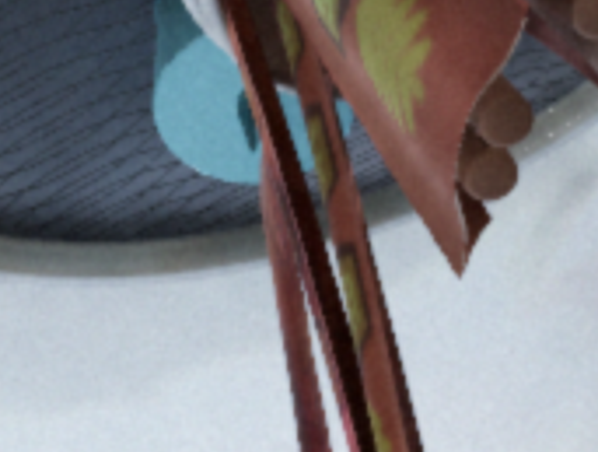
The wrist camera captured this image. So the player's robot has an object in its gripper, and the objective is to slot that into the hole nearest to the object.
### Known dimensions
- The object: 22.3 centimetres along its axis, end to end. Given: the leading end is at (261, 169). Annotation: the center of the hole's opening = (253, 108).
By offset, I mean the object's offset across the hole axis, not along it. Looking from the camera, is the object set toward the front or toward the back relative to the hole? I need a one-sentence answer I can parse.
It is set toward the back.
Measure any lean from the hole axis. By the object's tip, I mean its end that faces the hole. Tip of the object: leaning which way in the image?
Left
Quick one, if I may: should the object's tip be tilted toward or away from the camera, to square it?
Toward
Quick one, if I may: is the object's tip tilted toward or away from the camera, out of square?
Away
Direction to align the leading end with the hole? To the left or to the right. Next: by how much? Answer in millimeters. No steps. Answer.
1 mm left
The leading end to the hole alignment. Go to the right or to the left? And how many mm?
1 mm left
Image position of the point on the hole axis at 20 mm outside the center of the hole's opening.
(255, 153)
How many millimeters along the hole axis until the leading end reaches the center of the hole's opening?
7 mm
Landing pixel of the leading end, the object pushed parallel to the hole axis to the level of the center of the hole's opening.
(260, 153)
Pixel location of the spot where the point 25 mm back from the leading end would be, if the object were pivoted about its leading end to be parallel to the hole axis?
(264, 228)
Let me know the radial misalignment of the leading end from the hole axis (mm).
16
